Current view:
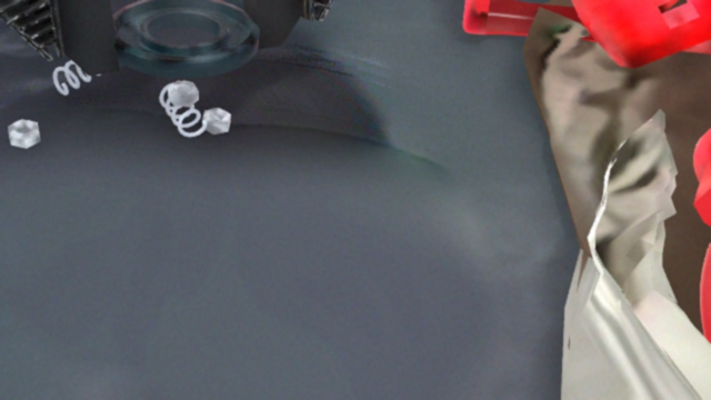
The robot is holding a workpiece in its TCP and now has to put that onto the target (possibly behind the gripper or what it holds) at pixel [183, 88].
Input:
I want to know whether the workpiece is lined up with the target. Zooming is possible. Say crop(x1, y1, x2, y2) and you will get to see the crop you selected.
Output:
crop(70, 0, 310, 240)
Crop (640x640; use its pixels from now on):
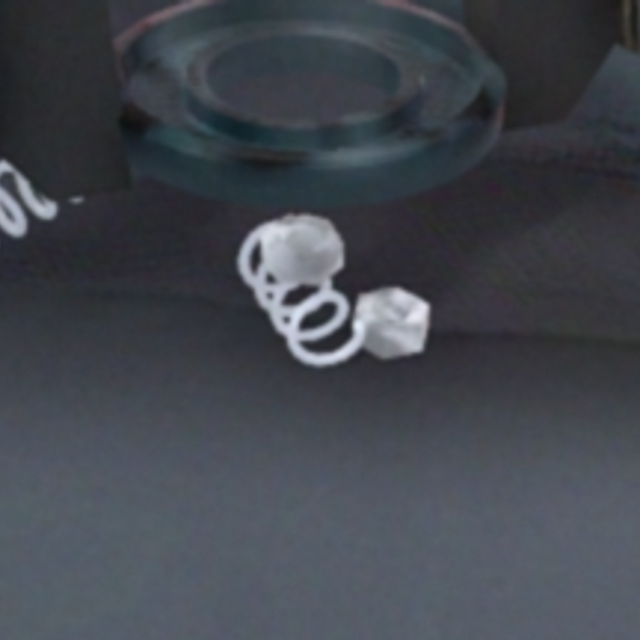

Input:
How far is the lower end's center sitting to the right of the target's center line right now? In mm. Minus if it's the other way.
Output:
0.4

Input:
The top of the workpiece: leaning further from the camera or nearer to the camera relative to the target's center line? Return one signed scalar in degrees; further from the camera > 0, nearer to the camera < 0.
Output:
9

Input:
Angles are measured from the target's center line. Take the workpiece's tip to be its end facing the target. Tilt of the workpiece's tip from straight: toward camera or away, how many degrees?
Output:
Toward, 9°

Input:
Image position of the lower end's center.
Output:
[305, 114]

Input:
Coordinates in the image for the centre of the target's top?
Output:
[303, 235]

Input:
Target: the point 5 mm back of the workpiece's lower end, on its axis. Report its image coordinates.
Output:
[304, 75]

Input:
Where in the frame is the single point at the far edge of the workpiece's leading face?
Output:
[305, 31]

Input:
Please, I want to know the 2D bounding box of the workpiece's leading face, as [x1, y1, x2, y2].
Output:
[103, 31, 501, 209]

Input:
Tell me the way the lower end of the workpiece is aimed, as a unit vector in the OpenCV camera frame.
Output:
[-0.09, 0.79, 0.60]

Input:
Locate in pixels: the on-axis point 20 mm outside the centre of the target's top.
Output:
[301, 102]

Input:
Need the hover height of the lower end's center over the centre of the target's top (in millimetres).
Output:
17.9 mm

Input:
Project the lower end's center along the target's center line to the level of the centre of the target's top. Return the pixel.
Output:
[307, 231]

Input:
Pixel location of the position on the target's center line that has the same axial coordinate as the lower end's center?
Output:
[302, 117]
